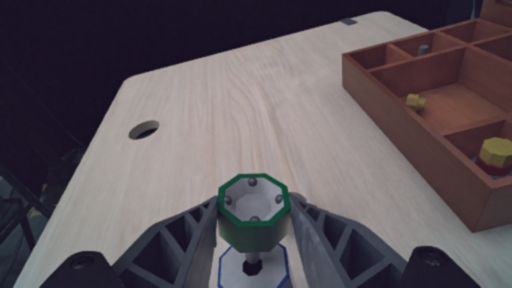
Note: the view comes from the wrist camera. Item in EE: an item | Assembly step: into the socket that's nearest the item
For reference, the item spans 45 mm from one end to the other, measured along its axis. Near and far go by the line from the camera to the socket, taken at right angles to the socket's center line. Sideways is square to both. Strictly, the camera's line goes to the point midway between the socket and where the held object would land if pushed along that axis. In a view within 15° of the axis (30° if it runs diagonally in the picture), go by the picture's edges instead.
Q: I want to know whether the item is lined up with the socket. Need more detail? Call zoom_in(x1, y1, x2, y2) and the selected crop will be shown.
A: zoom_in(210, 188, 310, 288)
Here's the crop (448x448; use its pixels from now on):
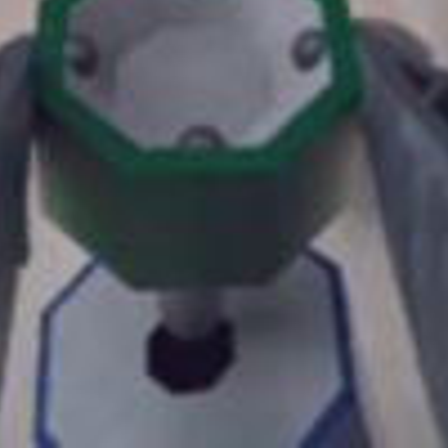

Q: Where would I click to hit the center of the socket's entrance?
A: (190, 348)

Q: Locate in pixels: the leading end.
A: (190, 319)

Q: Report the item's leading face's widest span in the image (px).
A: 57

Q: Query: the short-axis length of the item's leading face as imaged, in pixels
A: 52

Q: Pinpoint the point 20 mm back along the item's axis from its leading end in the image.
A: (192, 208)

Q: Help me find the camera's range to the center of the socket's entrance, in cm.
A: 15.6 cm

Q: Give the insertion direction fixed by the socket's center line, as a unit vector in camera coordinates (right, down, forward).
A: [0.21, 0.76, 0.61]

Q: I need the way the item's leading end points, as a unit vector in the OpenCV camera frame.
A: [-0.02, 0.81, 0.58]

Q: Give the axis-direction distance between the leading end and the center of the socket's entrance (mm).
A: 1.3

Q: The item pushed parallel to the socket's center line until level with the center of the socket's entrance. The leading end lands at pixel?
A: (192, 324)

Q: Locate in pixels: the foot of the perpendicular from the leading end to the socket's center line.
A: (188, 343)

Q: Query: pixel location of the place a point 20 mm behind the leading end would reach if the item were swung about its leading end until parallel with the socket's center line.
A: (148, 219)

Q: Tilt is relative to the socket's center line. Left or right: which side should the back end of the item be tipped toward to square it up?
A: Left

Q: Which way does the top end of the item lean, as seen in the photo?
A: Right

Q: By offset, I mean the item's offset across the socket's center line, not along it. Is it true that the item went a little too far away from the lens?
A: Yes

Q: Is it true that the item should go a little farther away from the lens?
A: No
